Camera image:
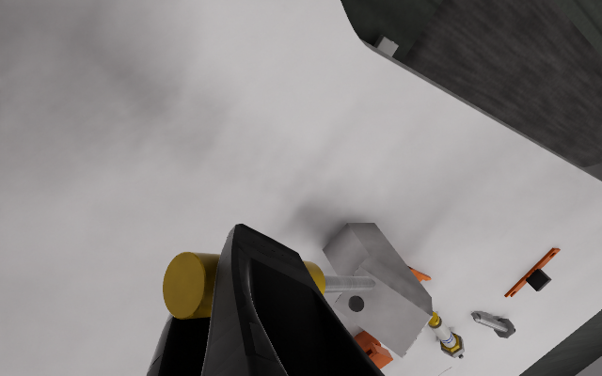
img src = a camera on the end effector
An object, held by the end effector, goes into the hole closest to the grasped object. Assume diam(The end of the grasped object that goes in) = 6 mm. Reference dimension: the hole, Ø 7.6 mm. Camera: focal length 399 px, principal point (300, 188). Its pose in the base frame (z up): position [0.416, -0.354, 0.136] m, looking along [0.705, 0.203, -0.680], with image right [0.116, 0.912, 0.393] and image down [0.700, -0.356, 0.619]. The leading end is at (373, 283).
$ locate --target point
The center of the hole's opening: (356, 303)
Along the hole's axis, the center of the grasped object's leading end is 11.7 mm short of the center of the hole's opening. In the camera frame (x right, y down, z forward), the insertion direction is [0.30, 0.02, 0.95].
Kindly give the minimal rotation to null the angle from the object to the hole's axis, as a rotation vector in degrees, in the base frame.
[-13, 15, -6]
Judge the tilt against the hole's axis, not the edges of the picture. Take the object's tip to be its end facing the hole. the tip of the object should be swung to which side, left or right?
left
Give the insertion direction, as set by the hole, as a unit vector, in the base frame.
[0.72, 0.46, -0.52]
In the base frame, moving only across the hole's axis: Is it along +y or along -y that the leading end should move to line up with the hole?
-y
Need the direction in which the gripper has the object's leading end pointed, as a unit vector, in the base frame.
[0.76, 0.62, -0.20]
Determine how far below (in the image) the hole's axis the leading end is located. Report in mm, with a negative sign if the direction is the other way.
-12
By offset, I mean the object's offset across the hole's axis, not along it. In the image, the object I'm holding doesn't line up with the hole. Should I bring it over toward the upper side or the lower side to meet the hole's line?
lower
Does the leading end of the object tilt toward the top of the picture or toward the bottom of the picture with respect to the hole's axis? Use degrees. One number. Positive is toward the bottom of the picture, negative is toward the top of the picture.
10
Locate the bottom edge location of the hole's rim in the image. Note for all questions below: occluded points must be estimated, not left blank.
(356, 312)
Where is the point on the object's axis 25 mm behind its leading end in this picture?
(344, 284)
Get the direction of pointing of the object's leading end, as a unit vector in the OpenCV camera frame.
[0.57, 0.19, 0.80]
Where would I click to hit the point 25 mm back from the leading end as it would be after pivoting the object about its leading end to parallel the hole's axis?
(364, 298)
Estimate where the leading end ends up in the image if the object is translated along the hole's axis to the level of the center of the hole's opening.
(376, 278)
